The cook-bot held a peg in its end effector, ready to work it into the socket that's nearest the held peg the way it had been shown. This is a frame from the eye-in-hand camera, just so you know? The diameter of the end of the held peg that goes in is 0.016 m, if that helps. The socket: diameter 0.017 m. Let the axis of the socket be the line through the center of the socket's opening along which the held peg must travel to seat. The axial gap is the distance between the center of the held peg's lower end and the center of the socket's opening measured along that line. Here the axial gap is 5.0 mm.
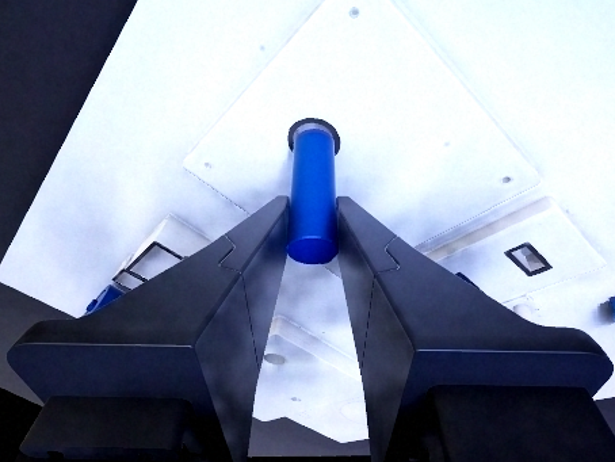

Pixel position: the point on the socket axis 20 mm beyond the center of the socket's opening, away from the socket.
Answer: (306, 170)

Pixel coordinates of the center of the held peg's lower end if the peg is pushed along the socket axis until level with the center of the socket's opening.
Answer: (315, 137)

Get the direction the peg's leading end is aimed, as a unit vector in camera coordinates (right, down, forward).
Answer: [0.01, -0.75, 0.67]

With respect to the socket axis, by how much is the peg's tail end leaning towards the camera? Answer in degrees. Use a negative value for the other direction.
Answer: -7

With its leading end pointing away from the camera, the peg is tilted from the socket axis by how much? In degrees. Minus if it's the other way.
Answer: -7

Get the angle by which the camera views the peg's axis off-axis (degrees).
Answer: 41°

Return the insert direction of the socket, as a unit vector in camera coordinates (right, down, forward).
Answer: [0.14, -0.63, 0.76]

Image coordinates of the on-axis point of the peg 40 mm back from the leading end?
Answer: (313, 226)

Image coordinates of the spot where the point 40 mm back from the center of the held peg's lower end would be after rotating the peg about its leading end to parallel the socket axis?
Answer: (297, 213)

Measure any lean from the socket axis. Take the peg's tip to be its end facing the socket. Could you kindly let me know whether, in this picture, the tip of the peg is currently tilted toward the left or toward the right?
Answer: The tip is tilted toward the left.

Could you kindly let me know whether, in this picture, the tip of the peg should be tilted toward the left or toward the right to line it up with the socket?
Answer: The tip should be tilted toward the right.

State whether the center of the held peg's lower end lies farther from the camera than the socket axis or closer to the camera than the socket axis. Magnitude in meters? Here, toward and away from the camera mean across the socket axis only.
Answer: closer, 0.0022 m

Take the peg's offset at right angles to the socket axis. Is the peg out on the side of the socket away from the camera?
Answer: No

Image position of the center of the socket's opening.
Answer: (313, 141)

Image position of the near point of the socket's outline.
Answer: (317, 123)
